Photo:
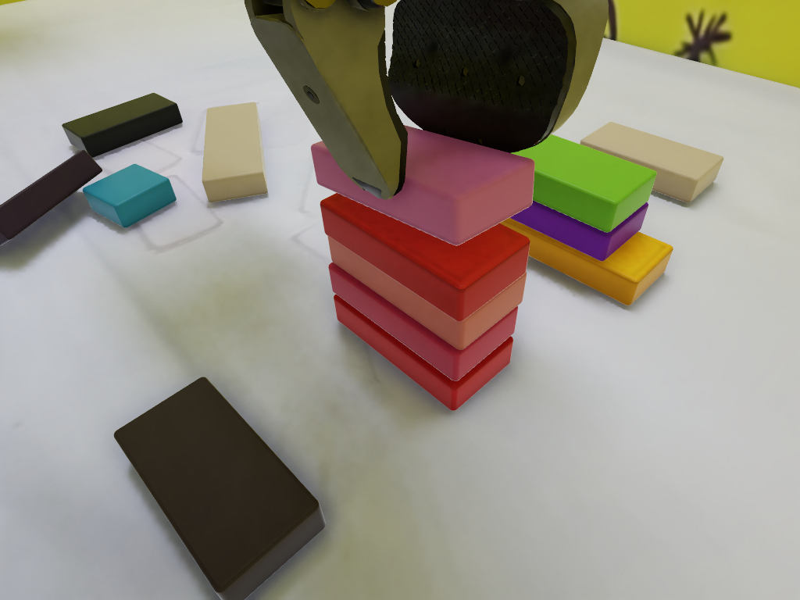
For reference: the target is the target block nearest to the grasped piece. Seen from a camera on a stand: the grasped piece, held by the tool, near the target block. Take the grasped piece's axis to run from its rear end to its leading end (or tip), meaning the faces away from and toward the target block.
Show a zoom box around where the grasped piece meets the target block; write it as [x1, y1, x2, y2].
[220, 70, 600, 450]
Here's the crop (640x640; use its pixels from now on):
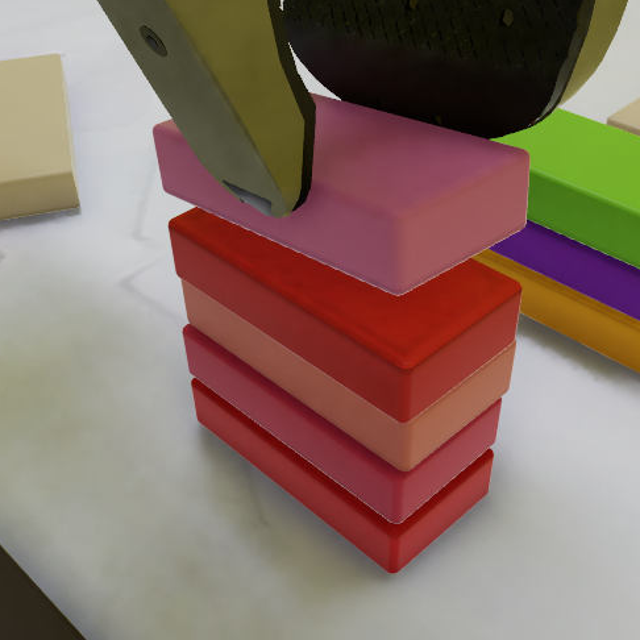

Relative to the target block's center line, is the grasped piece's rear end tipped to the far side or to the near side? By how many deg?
Far side, 8 deg

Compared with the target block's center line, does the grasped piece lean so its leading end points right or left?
Right

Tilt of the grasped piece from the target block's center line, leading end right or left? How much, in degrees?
Right, 3 deg

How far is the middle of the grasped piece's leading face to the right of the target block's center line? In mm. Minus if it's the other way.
-1

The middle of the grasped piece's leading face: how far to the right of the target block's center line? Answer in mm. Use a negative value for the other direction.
-1

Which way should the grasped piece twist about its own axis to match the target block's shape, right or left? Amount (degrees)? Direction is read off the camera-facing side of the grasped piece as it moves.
Right, 2 deg
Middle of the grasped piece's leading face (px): (330,209)
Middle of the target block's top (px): (334,249)
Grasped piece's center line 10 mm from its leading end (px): (326,152)
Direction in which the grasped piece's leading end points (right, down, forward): [0.09, 0.81, 0.58]
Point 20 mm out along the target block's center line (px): (332,143)
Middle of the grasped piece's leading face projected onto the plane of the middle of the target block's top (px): (331,248)
